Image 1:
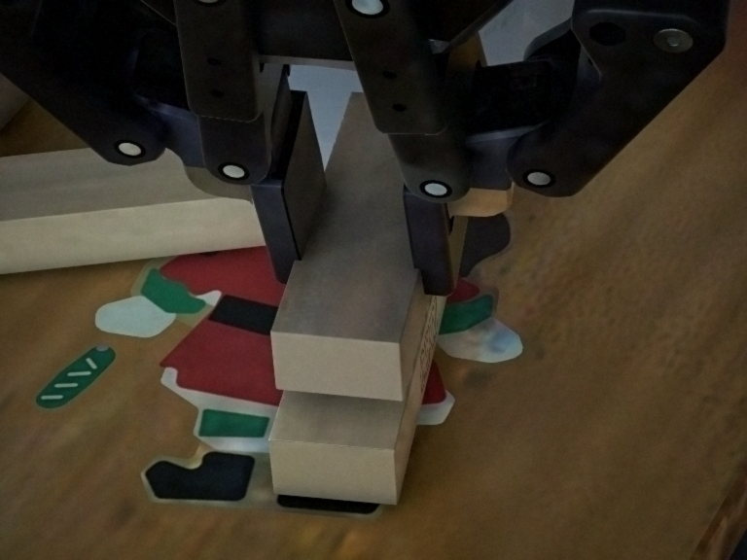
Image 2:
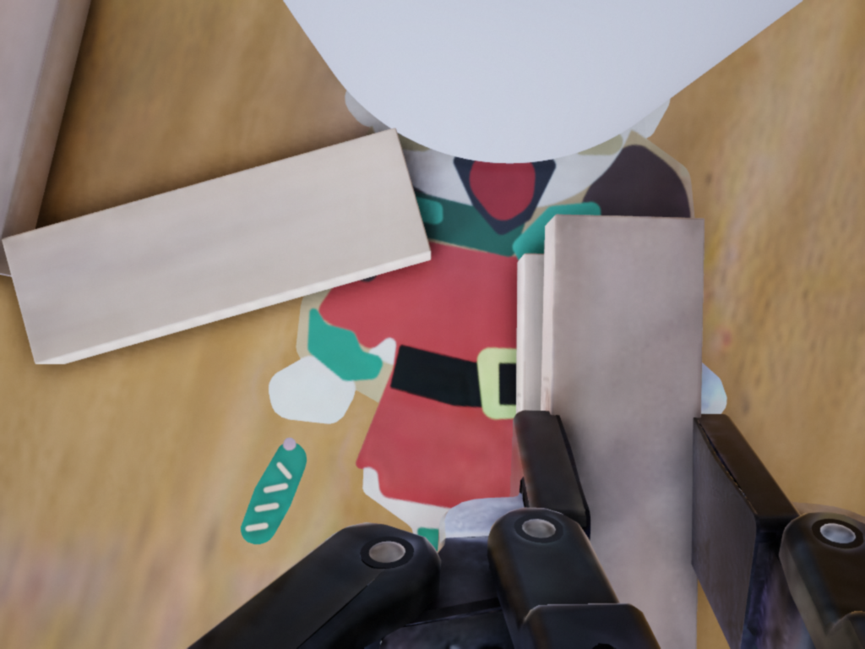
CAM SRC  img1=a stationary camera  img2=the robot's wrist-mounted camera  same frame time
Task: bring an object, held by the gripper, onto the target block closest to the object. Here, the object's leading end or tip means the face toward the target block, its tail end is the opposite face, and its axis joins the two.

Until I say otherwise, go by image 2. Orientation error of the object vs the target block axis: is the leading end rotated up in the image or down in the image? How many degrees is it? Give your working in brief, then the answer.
Leading end at (609, 447)
10 mm back along its center line: (620, 453)
If it were straight, that would be at (619, 452)
The difference has a component of 1.1 px down in the image
At about 6.17 px/mm, that's 1.1 / 6.17 = 0.2 mm
Its tail end leans asin(0.2 / 10) = 1° that way, so its leading end points up in the image
Answer: Up, 1°

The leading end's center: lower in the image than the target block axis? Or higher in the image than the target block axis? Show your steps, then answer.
Leading end at (609, 447), target block at (587, 460)
Gap along the axis ≈ 10.6 mm
Pushed straight on, it lands at (599, 442)
Its miss has a component of 17.5 px up in the image
Scale that way ≈ 5.48 px/mm
Offset = 17.5 / 5.48 = 3.2 mm
Answer: Higher

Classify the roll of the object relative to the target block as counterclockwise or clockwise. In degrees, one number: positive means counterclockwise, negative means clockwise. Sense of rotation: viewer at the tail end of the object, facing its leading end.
-1

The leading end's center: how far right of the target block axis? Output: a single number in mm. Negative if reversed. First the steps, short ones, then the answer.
Leading end at (609, 447), target block at (587, 460)
Gap along the axis ≈ 10.6 mm
Pushed straight on, it lands at (599, 442)
Its miss has a component of 11.4 px right
Scale that way ≈ 5.46 px/mm
Offset = 11.4 / 5.46 = 2.1 mm
Answer: 2.1

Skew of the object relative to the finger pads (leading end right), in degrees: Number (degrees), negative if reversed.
0

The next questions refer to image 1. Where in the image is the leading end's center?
(377, 265)

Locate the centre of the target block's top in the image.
(366, 316)

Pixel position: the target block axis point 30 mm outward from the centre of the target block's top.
(358, 195)

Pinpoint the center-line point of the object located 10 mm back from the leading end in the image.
(374, 225)

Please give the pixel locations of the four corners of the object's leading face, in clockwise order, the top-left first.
(354, 146), (467, 154), (403, 402), (275, 390)

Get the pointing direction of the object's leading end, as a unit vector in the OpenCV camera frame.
[0.05, 0.77, 0.64]

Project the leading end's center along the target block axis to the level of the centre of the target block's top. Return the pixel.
(379, 306)

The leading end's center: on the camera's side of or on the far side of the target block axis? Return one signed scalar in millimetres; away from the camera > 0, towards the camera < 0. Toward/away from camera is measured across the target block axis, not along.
2.7

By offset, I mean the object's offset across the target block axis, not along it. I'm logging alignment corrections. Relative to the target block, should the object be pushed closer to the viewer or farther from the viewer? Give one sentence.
It should be pushed closer to the viewer.

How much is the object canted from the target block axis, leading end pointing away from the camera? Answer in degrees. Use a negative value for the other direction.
1
